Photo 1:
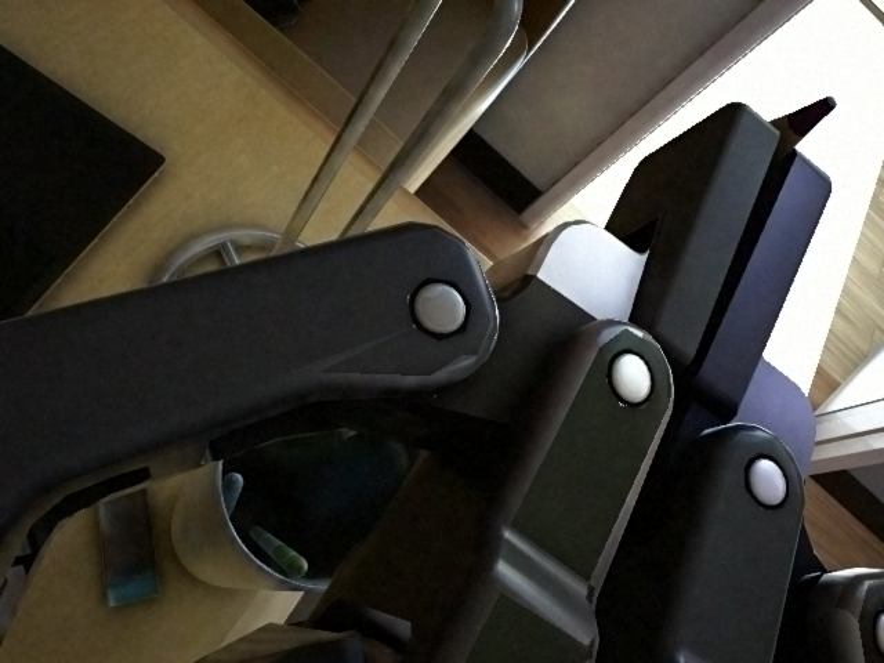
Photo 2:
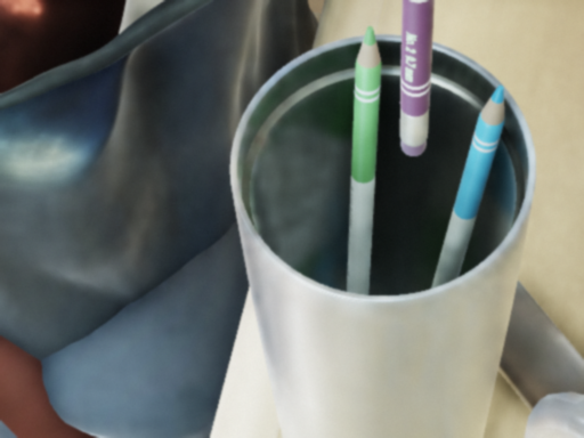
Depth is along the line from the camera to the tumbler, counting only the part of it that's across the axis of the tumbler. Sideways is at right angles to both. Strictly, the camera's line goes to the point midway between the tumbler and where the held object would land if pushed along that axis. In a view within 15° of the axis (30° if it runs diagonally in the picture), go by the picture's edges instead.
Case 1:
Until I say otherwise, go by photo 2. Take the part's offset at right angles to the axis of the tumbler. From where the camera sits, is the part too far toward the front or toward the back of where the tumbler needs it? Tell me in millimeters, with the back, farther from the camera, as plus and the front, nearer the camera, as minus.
-8 mm

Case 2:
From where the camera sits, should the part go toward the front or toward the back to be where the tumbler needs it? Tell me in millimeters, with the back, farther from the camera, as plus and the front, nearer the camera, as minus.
+8 mm

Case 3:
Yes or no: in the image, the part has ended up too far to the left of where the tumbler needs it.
No

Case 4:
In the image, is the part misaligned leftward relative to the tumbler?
No
